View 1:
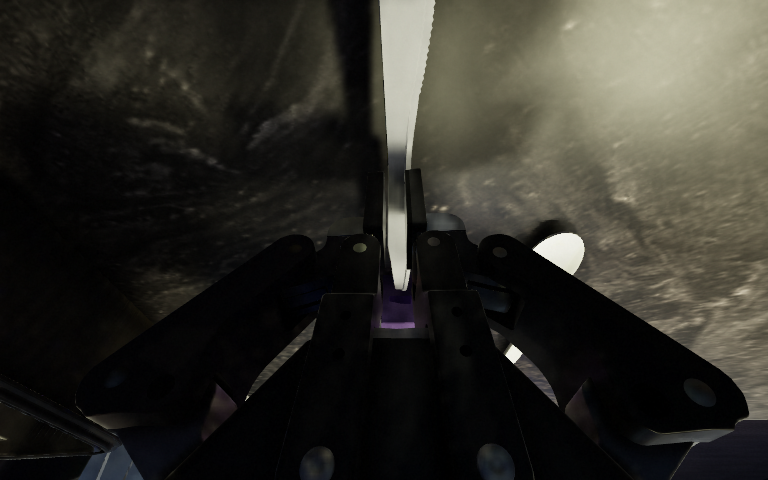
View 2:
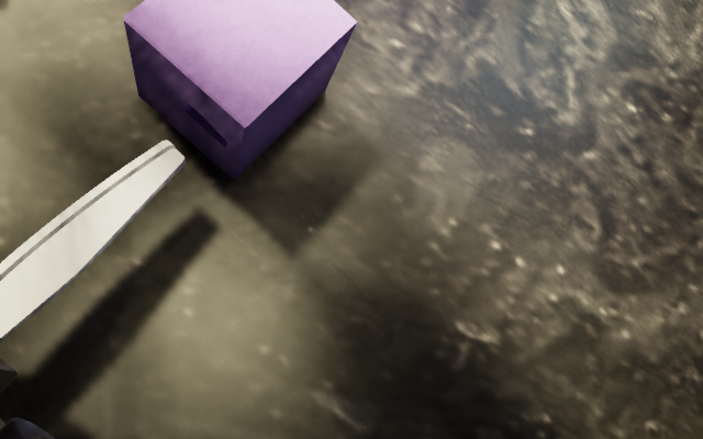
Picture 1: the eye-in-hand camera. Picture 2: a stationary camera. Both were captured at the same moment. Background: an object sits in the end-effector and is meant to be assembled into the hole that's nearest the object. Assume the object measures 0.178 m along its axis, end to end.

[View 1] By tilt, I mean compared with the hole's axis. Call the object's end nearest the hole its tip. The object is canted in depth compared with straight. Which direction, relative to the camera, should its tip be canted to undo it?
Toward the camera
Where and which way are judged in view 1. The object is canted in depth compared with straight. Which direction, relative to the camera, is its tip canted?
Away from the camera
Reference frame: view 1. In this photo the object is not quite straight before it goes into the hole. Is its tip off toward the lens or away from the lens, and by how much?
Away from the lens, 3°
